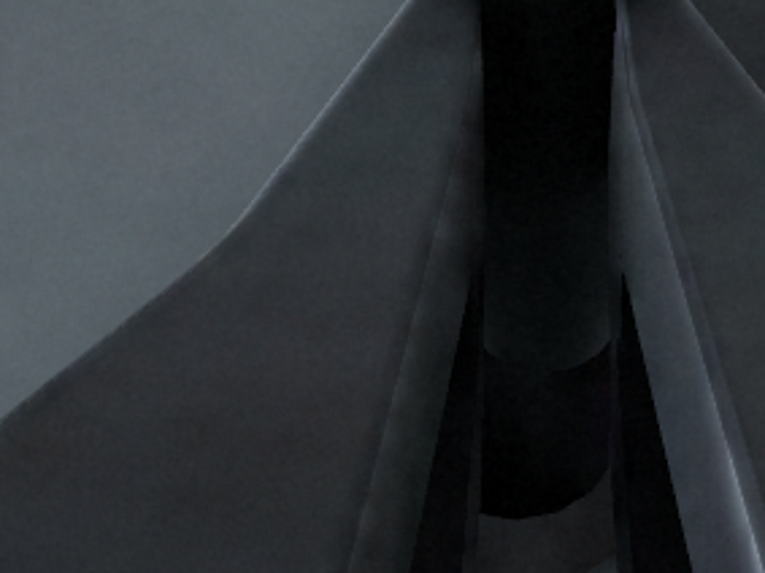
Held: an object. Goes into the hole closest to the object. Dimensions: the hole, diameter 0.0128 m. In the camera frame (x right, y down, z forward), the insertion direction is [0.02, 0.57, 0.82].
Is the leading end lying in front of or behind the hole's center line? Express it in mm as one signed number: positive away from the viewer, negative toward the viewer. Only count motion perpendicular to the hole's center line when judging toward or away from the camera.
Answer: 6
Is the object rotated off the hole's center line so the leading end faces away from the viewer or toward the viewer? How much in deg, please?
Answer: 1 degree away
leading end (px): [543, 324]
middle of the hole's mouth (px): [516, 427]
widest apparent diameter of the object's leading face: 137 px
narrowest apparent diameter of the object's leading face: 115 px
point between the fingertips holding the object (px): [547, 78]
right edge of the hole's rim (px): [620, 425]
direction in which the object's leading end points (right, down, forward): [0.01, 0.56, 0.83]
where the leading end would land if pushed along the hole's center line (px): [543, 342]
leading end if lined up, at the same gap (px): [515, 409]
